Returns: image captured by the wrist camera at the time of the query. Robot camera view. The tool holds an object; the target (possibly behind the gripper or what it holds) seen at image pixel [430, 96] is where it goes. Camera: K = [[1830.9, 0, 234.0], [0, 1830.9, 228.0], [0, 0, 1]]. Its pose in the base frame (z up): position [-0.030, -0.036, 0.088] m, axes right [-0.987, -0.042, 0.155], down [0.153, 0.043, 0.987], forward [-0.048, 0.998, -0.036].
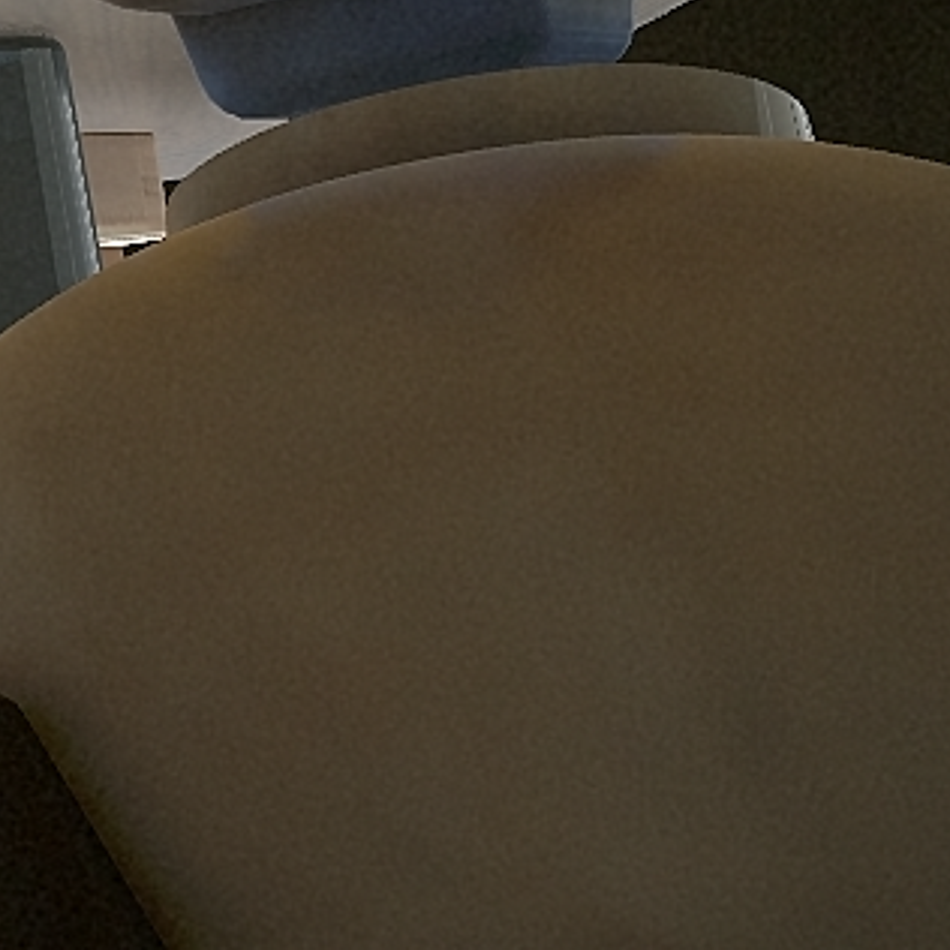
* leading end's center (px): (481, 184)
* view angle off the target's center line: 85°
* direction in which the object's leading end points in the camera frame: [-0.10, -0.95, 0.29]
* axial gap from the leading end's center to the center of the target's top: 8 mm
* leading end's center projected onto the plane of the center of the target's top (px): (466, 90)
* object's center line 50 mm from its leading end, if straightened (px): (574, 760)

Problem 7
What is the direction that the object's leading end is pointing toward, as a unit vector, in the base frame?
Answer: [-0.06, 0.25, -0.97]

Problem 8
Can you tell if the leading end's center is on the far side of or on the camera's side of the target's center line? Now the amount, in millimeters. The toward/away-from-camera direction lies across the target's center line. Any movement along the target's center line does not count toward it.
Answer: Unclear from this view: somewhere between 3 mm to the camera's side and 10 mm to the far side. I'd look again from closer, or from another side.

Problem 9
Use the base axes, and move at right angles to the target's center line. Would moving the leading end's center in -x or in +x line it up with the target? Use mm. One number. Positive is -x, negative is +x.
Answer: -3

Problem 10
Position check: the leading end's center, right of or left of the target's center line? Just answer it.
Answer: right

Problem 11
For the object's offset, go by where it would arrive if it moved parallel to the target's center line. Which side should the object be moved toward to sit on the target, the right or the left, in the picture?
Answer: left

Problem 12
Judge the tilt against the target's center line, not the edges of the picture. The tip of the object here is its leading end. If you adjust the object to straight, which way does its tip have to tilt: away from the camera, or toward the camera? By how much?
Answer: Toward the camera, 15 degrees

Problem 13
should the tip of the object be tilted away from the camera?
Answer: no

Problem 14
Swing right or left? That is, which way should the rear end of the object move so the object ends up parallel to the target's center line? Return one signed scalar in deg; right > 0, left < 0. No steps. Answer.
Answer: 1

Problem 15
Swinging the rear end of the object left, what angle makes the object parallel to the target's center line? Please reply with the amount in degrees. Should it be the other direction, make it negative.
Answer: -1

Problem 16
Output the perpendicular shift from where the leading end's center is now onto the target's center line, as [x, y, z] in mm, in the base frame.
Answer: [3.0, 1.1, 0.0]

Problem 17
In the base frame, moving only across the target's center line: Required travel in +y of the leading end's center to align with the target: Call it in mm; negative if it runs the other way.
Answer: 1
